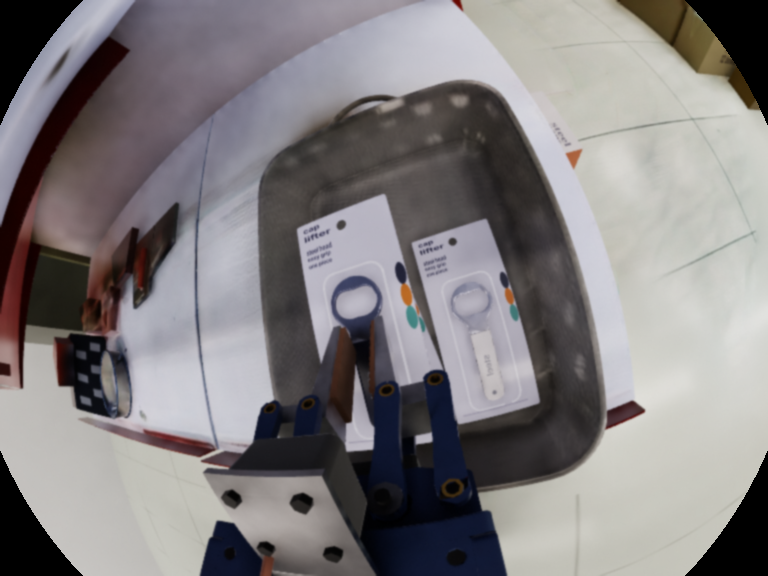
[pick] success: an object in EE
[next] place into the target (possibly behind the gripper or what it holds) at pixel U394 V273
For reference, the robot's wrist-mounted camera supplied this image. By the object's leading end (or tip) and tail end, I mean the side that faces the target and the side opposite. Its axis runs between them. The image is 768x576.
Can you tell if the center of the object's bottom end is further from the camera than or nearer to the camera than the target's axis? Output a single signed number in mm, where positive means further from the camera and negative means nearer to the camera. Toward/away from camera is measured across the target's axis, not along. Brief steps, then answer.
Leading end at [363, 325], target at [394, 273]
Gap along the axis ≈ 13.0 mm
Pushed straight in, it lands at [371, 325]
Its miss has a component of 6.5 px further from the camera
Scale that way ≈ 1.41 px/mm
Offset = 6.5 / 1.41 = 4.6 mm
So: 4.6
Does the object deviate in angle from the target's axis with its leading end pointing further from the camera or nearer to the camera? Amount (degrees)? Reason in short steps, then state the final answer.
Leading end at [363, 325]
10 mm back along its center line: [356, 325]
If it were straight, that would be at [356, 324]
The difference has a component of 0.9 px nearer to the camera
At about 1.53 px/mm, that's 0.9 / 1.53 = 0.6 mm
Its tail end leans asin(0.6 / 10) = 3° that way, so its leading end points further from the camera
So: further, 3 deg
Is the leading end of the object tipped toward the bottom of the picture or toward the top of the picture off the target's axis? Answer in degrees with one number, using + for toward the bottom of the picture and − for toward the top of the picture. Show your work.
Leading end at [363, 325]
10 mm back along its center line: [356, 325]
If it were straight, that would be at [356, 324]
The difference has a component of 0.0 px toward the bottom of the picture
At about 1.67 px/mm, that's 0.0 / 1.67 = 0.0 mm
Its tail end leans asin(0.0 / 10) = 0° that way
So: 0
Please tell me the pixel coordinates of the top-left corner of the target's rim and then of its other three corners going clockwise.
[262, 163], [484, 75], [602, 459], [296, 484]
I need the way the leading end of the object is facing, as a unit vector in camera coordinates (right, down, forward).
[0.29, 0.13, 0.95]
